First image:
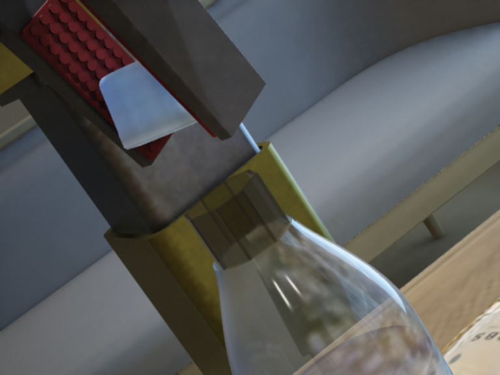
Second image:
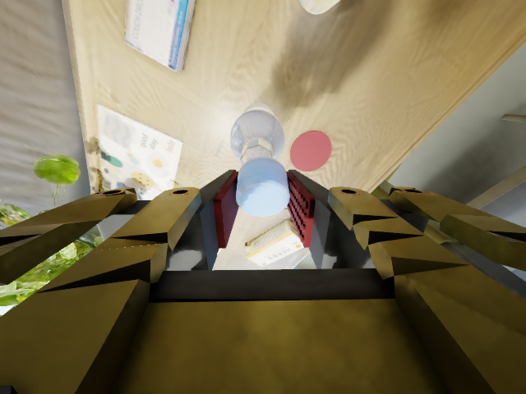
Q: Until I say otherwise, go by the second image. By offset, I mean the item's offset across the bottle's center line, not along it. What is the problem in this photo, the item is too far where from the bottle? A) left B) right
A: B
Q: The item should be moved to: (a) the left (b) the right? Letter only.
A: a
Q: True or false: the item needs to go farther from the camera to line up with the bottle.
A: False
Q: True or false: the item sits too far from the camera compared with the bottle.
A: True
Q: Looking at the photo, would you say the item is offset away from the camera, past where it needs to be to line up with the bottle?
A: Yes
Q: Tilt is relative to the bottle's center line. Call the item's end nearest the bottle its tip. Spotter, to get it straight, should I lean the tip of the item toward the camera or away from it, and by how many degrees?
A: Away from the camera, 13°
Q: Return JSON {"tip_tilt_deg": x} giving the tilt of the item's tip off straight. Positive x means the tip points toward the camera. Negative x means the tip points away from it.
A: {"tip_tilt_deg": 13}
